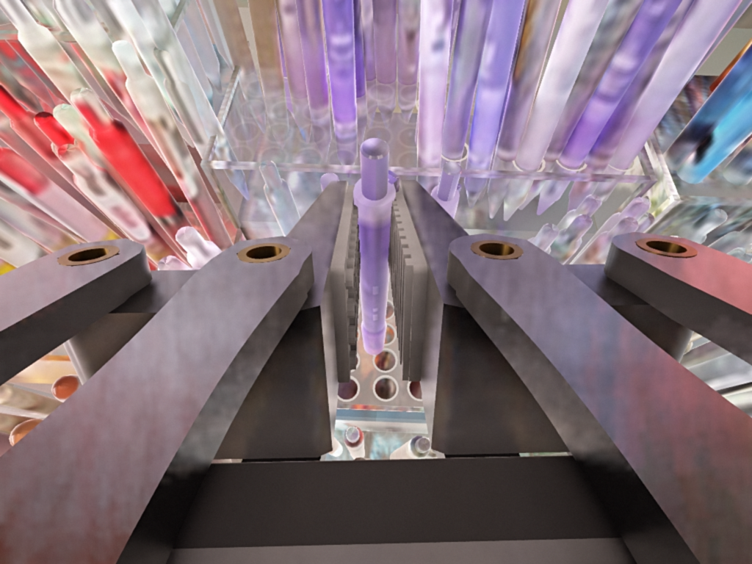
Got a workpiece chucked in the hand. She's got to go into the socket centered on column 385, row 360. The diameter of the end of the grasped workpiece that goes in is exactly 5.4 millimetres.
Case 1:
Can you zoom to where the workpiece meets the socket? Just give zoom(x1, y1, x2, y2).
zoom(310, 310, 410, 410)
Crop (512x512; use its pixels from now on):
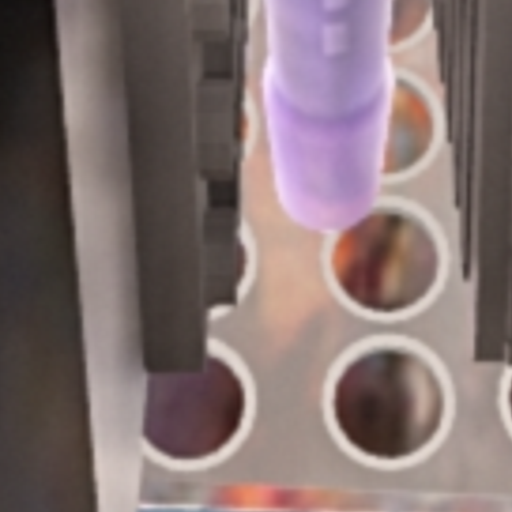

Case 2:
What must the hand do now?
Shift the workpiece 6.4 mm right and 2.4 mm to the near side. Then slide it straight in.
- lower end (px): [327, 227]
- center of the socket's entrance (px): [385, 257]
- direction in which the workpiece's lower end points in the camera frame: [-0.01, 0.46, 0.89]
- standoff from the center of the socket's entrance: 1.7 mm
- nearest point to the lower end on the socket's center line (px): [386, 253]
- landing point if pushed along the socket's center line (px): [327, 231]
